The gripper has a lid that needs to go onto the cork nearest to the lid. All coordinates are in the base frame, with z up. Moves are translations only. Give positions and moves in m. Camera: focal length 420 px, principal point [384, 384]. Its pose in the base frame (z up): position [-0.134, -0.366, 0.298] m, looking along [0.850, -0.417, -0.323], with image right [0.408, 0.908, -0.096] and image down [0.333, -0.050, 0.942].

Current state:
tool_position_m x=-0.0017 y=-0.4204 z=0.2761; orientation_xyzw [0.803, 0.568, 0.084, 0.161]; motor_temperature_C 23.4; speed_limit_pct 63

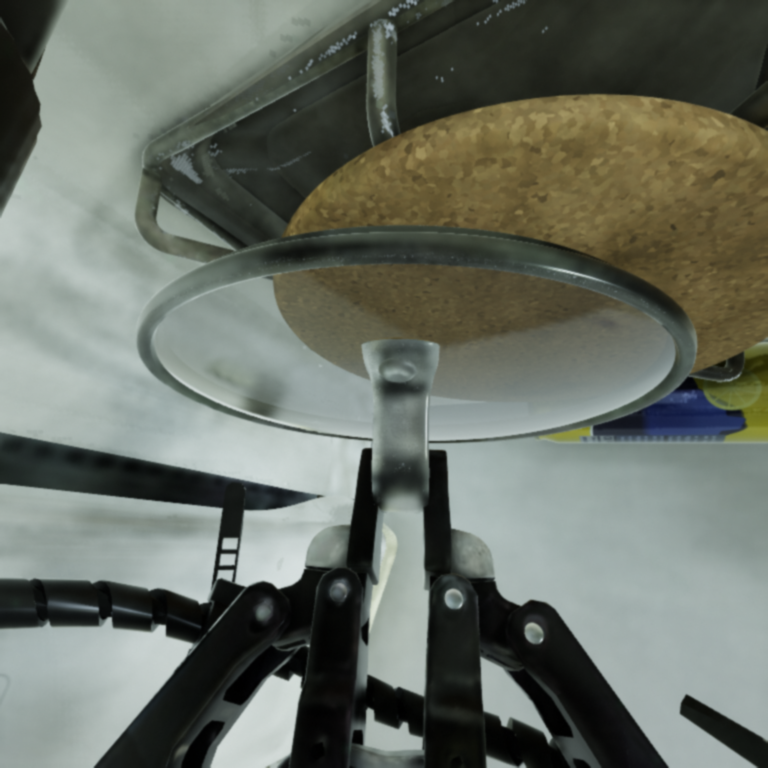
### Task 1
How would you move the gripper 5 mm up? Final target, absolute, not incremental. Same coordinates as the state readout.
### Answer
x=-0.0017 y=-0.4204 z=0.2811
